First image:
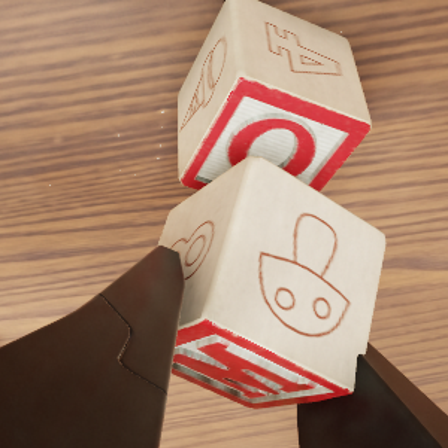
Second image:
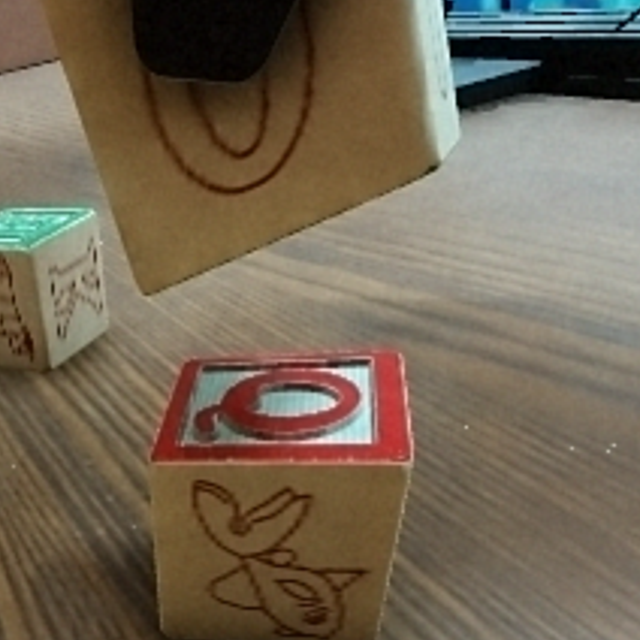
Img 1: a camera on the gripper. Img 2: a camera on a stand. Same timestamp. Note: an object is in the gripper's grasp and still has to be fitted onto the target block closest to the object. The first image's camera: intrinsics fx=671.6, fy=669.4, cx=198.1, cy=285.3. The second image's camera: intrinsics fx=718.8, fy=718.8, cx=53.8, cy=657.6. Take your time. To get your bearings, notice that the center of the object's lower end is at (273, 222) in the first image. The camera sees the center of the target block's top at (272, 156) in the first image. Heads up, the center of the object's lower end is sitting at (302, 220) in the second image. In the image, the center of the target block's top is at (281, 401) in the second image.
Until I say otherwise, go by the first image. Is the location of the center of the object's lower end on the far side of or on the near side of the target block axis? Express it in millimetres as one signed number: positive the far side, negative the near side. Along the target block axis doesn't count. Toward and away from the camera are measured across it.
-2
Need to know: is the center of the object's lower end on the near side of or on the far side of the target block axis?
Near side
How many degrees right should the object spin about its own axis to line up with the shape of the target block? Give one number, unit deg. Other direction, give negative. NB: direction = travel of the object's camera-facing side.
-9
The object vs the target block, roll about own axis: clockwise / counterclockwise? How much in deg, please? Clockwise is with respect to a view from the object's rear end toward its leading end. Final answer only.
9 deg clockwise
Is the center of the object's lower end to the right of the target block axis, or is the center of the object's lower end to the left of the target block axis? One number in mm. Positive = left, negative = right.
1
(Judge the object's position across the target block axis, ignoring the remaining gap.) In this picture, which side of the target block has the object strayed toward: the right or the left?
It has strayed toward the left.
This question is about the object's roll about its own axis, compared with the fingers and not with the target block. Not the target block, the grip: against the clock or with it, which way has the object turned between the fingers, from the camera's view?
with
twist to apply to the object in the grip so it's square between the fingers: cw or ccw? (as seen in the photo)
ccw
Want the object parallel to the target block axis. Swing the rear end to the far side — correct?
No
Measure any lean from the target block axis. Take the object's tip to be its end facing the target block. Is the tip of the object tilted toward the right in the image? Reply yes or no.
yes
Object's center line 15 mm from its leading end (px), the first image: (253, 293)
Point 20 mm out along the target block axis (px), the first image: (281, 229)
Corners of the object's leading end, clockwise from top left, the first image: (167, 210), (254, 149), (391, 235), (286, 276)
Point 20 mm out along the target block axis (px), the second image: (291, 227)
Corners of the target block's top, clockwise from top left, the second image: (182, 357), (403, 347), (417, 461), (144, 461)
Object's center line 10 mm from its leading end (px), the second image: (278, 119)
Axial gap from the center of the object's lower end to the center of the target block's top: 20 mm
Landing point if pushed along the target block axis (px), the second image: (290, 392)
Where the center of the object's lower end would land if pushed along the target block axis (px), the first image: (263, 149)
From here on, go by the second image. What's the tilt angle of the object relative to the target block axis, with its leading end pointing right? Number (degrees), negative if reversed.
18
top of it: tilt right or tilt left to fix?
right
